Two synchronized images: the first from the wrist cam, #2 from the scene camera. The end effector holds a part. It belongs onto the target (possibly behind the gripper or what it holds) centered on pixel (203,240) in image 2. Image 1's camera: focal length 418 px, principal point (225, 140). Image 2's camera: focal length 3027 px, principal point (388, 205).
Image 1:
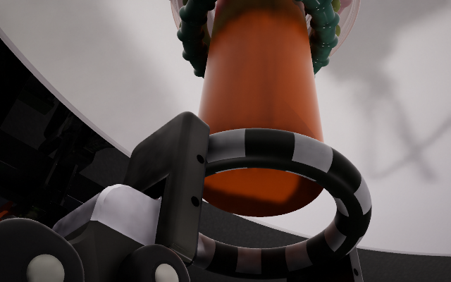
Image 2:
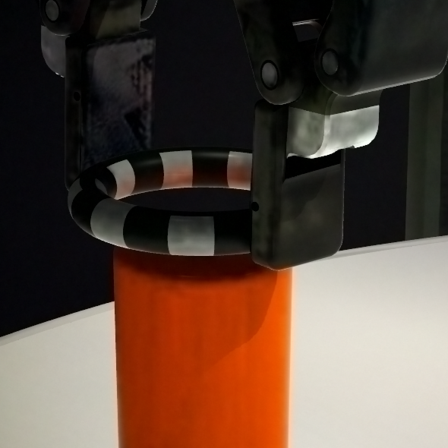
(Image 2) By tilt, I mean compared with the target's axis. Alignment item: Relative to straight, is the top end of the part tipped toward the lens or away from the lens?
The top end is tipped 4° away from the lens.
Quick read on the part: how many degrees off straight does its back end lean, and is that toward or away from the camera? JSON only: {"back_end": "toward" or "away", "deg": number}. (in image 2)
{"back_end": "away", "deg": 4}
